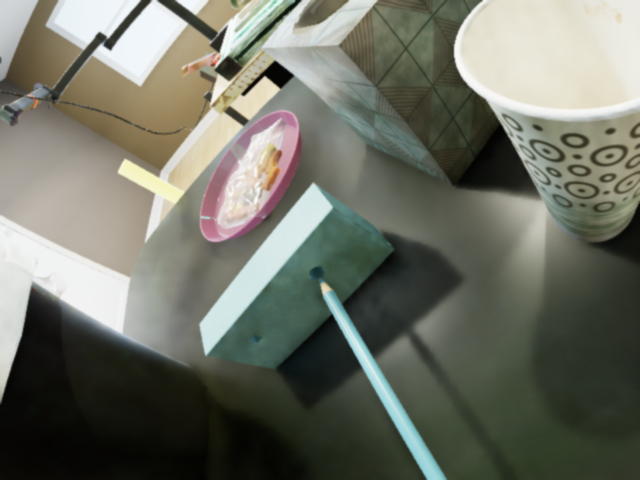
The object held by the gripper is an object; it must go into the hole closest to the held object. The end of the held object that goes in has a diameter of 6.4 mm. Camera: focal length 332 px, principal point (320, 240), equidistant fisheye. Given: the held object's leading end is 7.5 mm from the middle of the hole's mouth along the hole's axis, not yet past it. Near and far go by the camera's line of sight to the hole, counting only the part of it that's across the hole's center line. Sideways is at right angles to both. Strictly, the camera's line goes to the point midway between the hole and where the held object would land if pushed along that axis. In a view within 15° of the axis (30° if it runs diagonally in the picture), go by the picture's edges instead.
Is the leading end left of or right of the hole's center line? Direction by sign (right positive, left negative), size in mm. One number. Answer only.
0.0
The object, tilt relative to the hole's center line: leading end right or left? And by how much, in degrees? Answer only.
0 degrees
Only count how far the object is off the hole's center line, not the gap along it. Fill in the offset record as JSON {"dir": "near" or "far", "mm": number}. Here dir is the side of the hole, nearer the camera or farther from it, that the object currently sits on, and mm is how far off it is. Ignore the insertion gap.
{"dir": "near", "mm": 2.8}
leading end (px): (319, 278)
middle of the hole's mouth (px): (316, 273)
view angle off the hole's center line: 48 degrees
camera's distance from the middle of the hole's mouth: 20.8 cm
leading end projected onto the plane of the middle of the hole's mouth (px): (315, 270)
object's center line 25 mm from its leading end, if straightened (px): (336, 308)
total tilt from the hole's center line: 0 degrees
